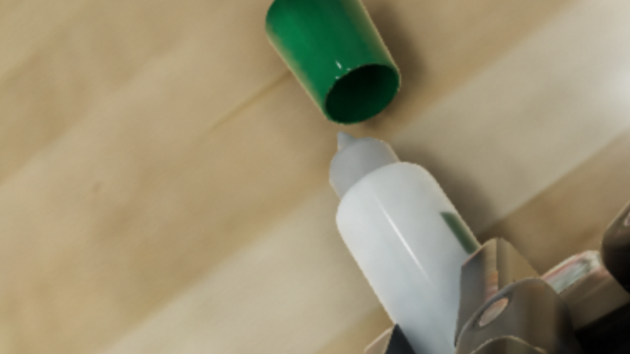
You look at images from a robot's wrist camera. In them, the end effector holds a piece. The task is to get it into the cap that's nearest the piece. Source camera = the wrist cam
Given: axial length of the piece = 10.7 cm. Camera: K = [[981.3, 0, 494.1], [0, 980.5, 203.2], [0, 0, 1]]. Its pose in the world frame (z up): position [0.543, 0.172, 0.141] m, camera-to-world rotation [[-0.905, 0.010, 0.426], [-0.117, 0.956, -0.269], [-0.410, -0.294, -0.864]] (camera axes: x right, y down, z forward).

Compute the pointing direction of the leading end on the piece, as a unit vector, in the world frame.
[0.66, -0.75, 0.02]

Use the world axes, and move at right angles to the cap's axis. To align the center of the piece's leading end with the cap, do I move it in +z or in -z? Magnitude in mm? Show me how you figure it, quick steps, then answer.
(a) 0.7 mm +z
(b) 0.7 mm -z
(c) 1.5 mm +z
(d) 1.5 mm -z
Move right ≈ 6.7 mm, along [-0.74, -0.62, -0.26]
Move away from the camera ≈ -0.3 mm, along [0.20, 0.17, -0.97]
z: 6.7 × -0.26 + -0.3 × -0.97 = -1.5 mm
=> d

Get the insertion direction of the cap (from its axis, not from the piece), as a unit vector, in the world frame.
[0.64, -0.77, 0.00]

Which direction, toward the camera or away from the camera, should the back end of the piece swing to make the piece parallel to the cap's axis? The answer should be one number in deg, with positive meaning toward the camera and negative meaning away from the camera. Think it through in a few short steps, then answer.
Leading end at (340, 133)
30 mm back along its center line: (424, 264)
If it were straight, that would be at (420, 266)
The difference has a component of 0.8 px away from the camera
At about 2.98 px/mm, that's 0.8 / 2.98 = 0.3 mm
Its back end leans asin(0.3 / 30) = 1° that way, so its leading end points toward the camera
=> 1

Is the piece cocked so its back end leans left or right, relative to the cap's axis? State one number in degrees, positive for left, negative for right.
-2

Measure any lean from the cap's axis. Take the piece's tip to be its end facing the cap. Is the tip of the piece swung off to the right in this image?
No.

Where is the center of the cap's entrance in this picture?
(362, 94)

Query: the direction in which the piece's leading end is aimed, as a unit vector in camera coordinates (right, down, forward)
[-0.52, -0.72, 0.47]

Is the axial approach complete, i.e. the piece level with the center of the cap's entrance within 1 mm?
No

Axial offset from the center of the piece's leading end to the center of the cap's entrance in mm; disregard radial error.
4.6 mm

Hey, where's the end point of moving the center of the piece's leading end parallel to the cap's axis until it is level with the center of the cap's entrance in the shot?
(329, 115)

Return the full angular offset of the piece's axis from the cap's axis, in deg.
2°
